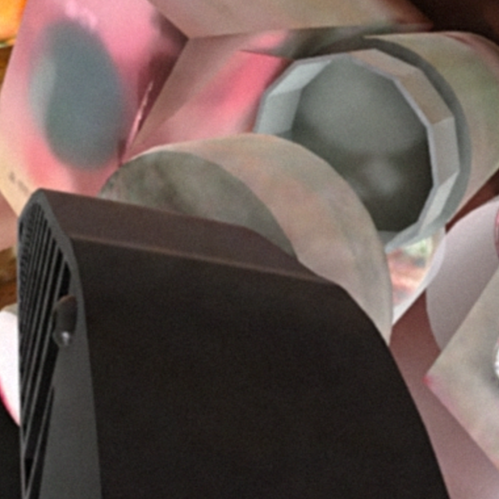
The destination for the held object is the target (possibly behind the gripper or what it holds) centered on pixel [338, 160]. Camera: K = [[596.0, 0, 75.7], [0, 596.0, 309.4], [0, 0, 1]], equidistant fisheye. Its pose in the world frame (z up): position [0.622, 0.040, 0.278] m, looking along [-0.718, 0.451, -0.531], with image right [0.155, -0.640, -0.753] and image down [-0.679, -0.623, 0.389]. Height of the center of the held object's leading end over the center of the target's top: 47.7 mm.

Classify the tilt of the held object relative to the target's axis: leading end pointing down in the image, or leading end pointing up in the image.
Down

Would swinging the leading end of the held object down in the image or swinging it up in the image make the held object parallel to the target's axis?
Up

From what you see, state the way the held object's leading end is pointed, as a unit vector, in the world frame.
[-0.07, -0.12, -0.99]

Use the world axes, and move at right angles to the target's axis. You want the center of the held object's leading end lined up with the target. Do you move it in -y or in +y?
+y

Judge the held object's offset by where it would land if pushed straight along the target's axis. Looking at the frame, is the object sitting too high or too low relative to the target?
Too low

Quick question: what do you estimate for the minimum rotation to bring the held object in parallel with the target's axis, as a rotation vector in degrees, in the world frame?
[7, -4, 0]

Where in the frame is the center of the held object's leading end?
(256, 287)

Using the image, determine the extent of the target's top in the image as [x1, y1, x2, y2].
[252, 53, 438, 259]

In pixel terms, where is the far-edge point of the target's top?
(268, 204)

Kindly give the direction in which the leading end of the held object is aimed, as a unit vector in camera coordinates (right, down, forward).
[0.81, -0.26, 0.53]

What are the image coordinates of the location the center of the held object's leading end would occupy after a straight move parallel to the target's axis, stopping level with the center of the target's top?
(355, 220)

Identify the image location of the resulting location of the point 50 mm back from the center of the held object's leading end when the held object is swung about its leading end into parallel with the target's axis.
(66, 407)

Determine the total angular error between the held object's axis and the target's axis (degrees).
8°
